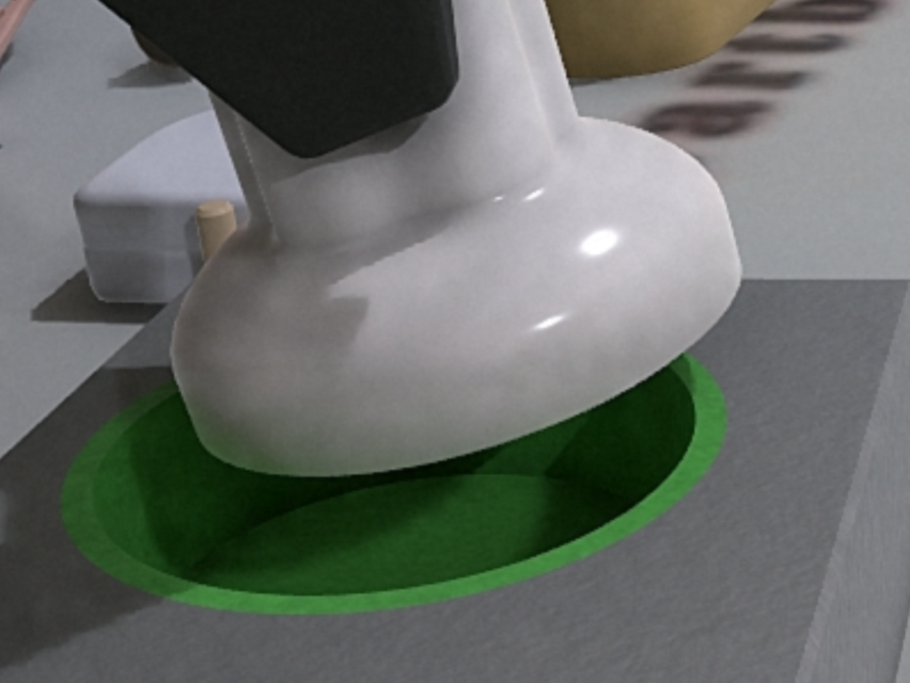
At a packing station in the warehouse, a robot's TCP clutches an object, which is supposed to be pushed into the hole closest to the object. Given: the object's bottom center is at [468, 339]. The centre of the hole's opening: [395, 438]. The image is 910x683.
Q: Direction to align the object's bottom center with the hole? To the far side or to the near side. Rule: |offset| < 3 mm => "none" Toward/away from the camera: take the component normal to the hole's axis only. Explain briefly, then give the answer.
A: Bottom at [468, 339], hole at [395, 438]
Gap along the axis ≈ 4.9 mm
Pushed straight in, it lands at [475, 389]
Its miss has a component of 36.6 px to the far side
Scale that way ≈ 4.82 px/mm
Offset = 36.6 / 4.82 = 7.6 mm
So: near side

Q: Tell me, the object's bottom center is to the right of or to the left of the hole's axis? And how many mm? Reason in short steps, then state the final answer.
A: Bottom at [468, 339], hole at [395, 438]
Gap along the axis ≈ 4.9 mm
Pushed straight in, it lands at [475, 389]
Its miss has a component of 85.6 px right
Scale that way ≈ 11.44 px/mm
Offset = 85.6 / 11.44 = 7.5 mm
So: right, 7.5 mm

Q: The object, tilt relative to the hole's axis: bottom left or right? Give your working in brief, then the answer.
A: Bottom at [468, 339]
10 mm back along its center line: [435, 236]
If it were straight, that would be at [453, 234]
The difference has a component of 18.8 px left
At about 11.57 px/mm, that's 18.8 / 11.57 = 1.6 mm
Its back end leans asin(1.6 / 10) = 9° that way, so its bottom points right
So: right

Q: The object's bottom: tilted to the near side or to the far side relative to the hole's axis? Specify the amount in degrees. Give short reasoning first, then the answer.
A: If it were straight, the object would be seen about 67° from end-on
It's seen about 69° from end-on
Its back end leans 69 - 67 = 2° to the far side, so its bottom points to the near side
So: near side, 2°
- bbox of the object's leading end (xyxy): [197, 223, 742, 482]
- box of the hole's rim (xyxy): [93, 318, 694, 595]
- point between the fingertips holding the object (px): [438, 68]
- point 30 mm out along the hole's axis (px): [343, 102]
